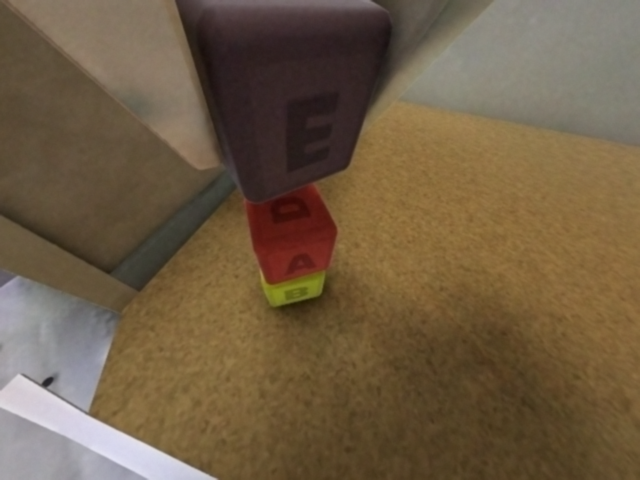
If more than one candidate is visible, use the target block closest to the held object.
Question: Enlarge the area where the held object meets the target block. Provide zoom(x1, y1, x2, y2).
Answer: zoom(70, 0, 410, 340)
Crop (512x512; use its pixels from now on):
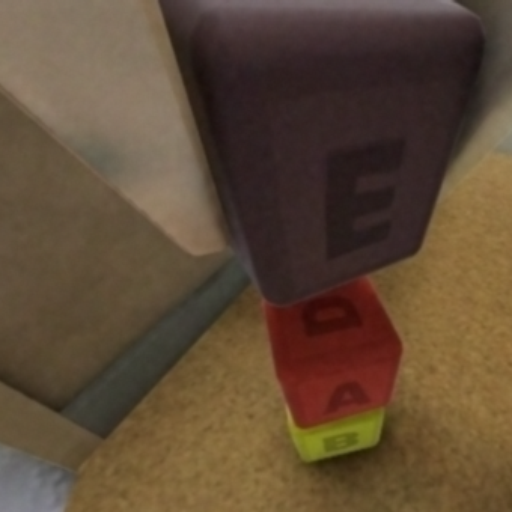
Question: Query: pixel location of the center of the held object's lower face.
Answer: (314, 233)
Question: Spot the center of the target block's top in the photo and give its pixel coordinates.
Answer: (328, 314)
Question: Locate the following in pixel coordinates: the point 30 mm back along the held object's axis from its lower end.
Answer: (301, 23)
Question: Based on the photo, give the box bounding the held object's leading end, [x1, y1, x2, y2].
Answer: [206, 175, 420, 317]
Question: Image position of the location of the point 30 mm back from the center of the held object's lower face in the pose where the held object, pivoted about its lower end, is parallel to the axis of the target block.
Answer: (290, 14)
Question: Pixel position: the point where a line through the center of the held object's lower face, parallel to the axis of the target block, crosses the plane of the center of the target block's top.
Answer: (323, 313)
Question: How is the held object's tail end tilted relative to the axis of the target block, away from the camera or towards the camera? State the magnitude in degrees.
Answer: Towards, 7 deg
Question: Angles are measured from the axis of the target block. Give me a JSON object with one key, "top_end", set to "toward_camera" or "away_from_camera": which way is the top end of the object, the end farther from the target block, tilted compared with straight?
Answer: {"top_end": "toward_camera"}
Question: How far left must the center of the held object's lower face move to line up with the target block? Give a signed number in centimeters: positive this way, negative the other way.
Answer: -0.16
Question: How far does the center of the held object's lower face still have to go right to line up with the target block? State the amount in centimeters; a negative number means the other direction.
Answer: 0.16
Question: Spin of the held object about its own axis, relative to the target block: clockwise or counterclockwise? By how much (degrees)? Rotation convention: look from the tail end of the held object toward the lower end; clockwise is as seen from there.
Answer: Counterclockwise, 15 deg
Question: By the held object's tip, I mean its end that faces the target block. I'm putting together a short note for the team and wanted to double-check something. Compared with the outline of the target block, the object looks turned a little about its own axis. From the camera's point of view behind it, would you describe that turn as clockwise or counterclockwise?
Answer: Counterclockwise
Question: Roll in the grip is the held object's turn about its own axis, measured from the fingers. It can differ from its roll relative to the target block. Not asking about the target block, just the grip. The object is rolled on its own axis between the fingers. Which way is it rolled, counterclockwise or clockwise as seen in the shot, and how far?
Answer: Counterclockwise, 6°
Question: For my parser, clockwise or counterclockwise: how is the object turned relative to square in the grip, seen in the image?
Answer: counterclockwise
